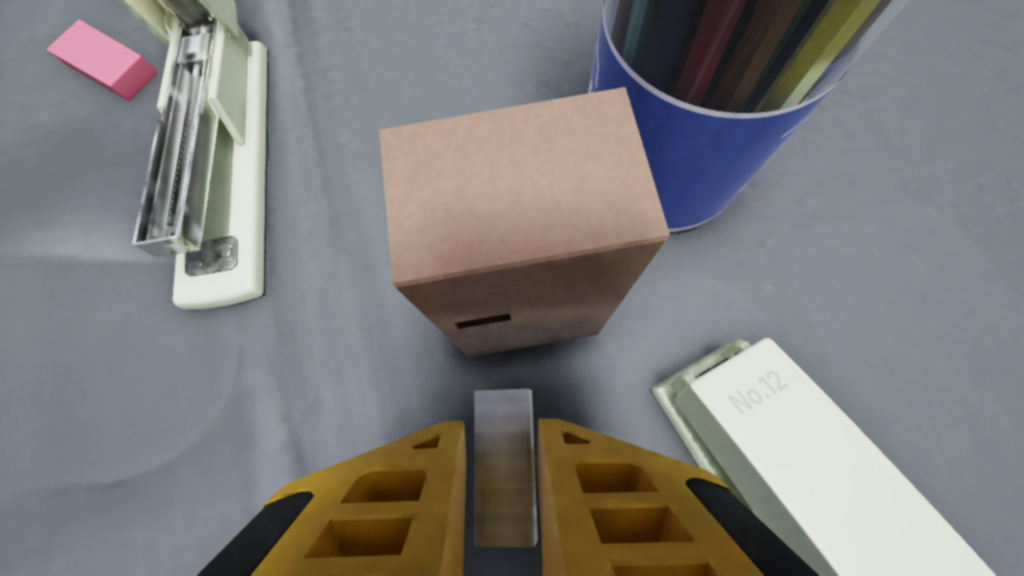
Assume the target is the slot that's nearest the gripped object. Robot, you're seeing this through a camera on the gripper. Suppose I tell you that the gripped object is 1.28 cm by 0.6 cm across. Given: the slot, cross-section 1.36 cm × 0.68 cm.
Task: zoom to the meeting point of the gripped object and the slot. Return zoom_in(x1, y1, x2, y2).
zoom_in(310, 250, 620, 560)
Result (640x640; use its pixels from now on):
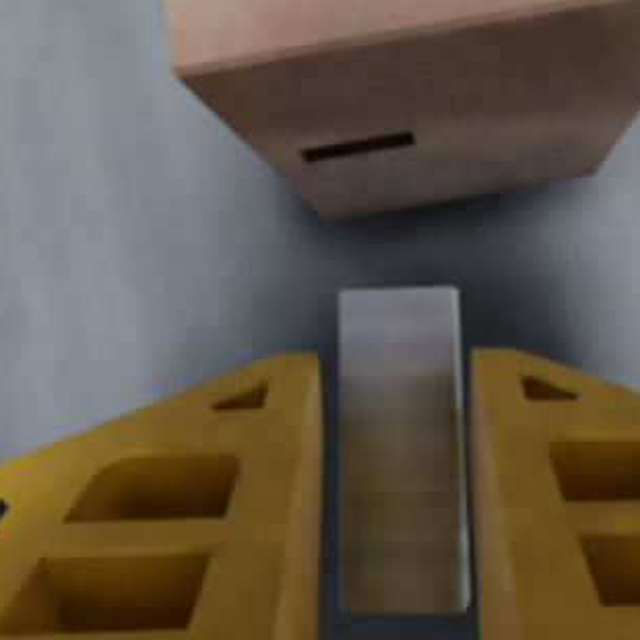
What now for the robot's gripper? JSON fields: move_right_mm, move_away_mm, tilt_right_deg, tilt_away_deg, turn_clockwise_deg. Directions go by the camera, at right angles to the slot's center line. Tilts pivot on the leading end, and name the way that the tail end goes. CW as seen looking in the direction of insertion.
{"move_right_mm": -2.2, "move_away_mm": -0.3, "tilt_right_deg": 8, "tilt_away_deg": 0, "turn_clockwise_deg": 6}
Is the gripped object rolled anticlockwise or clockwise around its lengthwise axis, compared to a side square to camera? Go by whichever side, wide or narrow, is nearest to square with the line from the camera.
anticlockwise
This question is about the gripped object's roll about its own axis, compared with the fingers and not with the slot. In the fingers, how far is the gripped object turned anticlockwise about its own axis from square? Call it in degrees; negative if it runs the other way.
11
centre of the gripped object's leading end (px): (398, 290)
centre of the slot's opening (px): (357, 147)
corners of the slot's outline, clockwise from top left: (296, 151), (412, 131), (415, 144), (306, 163)
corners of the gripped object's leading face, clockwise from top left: (337, 290), (451, 286), (458, 290), (350, 294)
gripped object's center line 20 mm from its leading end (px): (402, 482)
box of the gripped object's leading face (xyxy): [337, 286, 458, 294]
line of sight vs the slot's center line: 76 degrees
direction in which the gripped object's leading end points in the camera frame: [-0.03, -0.95, 0.30]
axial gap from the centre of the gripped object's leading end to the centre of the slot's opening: 17.1 mm
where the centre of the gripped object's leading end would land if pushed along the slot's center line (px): (376, 145)
